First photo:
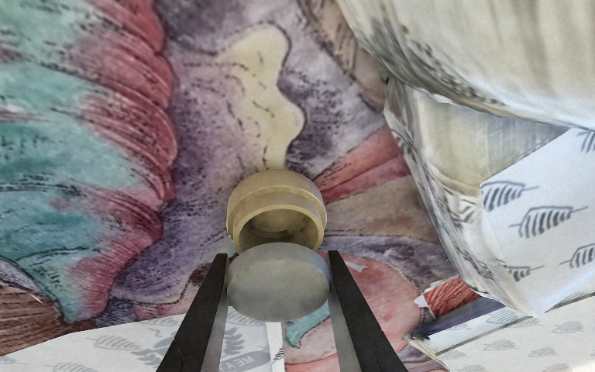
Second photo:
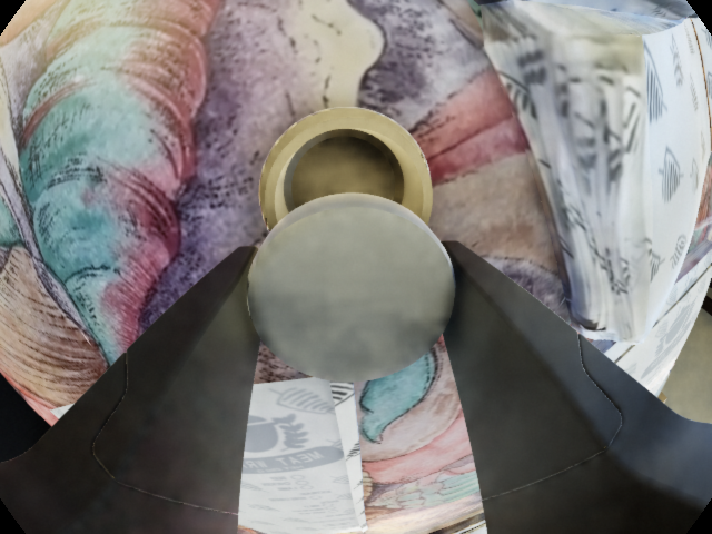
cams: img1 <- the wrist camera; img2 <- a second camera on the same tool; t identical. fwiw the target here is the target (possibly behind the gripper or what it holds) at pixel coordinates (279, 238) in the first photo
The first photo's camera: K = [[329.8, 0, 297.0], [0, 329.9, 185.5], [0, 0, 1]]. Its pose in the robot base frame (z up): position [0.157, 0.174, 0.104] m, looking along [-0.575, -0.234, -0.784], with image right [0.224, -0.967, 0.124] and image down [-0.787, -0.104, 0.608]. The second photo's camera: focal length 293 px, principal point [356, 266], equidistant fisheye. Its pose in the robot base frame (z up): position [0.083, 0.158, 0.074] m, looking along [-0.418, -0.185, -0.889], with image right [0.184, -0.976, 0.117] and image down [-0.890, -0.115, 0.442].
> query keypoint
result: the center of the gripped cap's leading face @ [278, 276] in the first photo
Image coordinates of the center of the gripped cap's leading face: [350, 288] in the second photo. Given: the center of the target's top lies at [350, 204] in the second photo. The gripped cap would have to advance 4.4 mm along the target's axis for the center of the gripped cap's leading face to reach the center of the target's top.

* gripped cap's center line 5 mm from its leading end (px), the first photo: [278, 287]
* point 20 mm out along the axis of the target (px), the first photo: [284, 284]
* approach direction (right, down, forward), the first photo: [-0.12, -0.61, 0.78]
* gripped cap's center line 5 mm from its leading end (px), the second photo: [352, 302]
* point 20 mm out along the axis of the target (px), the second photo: [365, 241]
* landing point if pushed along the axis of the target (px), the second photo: [348, 278]
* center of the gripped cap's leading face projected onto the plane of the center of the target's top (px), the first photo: [277, 267]
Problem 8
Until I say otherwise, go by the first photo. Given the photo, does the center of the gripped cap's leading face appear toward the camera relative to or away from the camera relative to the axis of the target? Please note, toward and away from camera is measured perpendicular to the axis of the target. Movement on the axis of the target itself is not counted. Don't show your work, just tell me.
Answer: away
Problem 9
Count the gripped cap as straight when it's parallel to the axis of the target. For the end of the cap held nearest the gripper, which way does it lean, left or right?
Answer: left
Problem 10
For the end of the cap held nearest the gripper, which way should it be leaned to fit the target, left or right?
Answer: right
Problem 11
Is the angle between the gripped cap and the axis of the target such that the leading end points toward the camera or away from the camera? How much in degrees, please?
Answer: away, 0.6°
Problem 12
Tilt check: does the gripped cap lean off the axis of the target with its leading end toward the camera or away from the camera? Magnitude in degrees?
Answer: away, 0.6°
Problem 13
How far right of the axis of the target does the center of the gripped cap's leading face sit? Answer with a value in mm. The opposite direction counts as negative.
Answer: -1.7
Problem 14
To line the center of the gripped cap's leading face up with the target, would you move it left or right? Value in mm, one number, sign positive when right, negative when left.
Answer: 1.7
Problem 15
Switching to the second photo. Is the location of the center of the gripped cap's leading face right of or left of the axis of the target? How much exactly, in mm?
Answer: left, 4.2 mm
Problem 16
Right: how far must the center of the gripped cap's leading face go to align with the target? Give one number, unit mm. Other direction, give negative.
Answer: 4.2
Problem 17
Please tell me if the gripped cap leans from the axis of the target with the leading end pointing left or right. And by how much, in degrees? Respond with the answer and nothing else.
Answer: right, 3.3°
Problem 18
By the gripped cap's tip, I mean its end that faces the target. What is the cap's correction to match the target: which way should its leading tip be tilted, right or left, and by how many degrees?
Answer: Left, 3.3 degrees
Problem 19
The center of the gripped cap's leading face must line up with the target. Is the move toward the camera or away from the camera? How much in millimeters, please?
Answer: toward, 15.8 mm
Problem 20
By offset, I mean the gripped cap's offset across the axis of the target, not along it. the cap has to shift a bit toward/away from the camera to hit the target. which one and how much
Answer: toward, 15.8 mm
